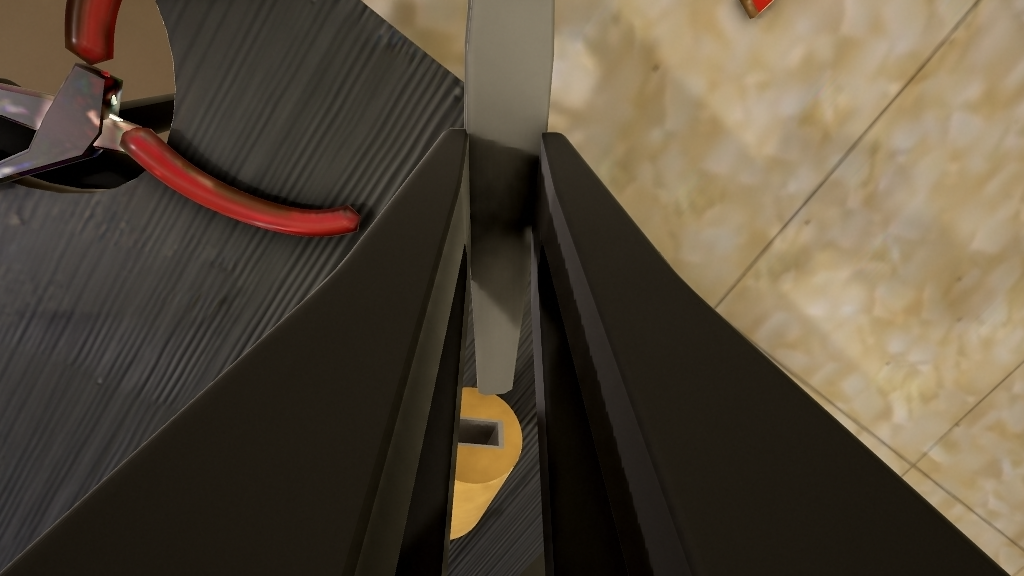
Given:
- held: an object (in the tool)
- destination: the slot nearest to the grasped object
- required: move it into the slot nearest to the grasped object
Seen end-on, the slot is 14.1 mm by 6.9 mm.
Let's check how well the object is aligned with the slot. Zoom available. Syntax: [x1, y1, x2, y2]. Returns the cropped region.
[390, 270, 600, 480]
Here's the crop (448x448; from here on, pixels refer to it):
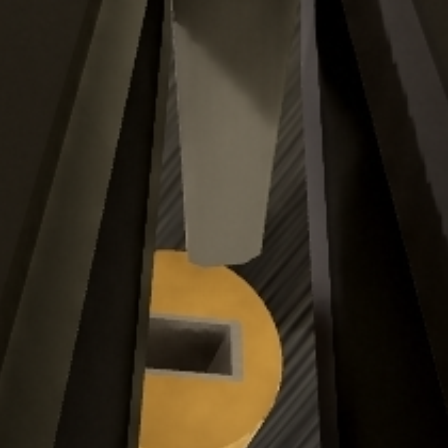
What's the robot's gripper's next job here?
Swing the object's back end 12.3° right and 4.6° to the far side, pivoting on its leading end. Turn it 6.7° clockwise, as seen from its back end. Shift the object 2 mm to the far side. Then slide it straight in.
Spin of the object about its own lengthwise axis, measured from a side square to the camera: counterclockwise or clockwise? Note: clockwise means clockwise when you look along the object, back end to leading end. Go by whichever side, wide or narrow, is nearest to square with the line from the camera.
Counterclockwise
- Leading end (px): (223, 258)
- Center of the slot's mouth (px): (177, 344)
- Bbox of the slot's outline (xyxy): [120, 314, 232, 375]
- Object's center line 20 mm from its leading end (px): (227, 140)
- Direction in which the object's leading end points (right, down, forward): [-0.05, 0.72, 0.69]
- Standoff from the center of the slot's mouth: 23 mm
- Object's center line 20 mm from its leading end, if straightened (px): (275, 144)
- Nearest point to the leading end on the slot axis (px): (222, 244)
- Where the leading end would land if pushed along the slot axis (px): (177, 357)
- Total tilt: 13.1°
